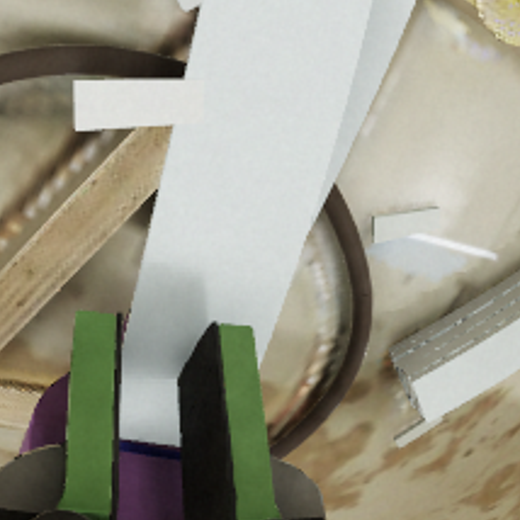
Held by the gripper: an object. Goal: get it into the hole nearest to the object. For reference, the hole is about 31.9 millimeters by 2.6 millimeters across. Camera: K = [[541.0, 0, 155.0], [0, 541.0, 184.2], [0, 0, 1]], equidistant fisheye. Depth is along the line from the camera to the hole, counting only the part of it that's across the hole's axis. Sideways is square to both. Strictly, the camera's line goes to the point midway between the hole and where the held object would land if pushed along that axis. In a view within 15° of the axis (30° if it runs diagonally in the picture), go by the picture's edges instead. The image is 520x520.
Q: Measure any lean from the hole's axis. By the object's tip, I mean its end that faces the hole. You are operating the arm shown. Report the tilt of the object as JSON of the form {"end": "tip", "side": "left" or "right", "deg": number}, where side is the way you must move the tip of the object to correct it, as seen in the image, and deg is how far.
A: {"end": "tip", "side": "left", "deg": 12}
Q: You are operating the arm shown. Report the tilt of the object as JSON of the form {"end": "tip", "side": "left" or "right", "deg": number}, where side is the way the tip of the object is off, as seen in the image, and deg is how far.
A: {"end": "tip", "side": "right", "deg": 12}
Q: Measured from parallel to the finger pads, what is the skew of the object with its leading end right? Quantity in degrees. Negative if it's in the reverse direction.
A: -2
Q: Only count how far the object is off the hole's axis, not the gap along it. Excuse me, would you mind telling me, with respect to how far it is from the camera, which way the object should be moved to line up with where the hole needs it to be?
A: Nearer the camera
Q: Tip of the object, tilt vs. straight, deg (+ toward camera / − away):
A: 6°
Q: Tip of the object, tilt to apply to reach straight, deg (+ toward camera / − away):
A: -6°
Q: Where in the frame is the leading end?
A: (164, 443)
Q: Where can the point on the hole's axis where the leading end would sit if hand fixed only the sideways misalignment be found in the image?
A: (163, 448)
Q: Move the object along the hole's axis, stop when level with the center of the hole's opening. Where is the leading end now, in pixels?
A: (162, 447)
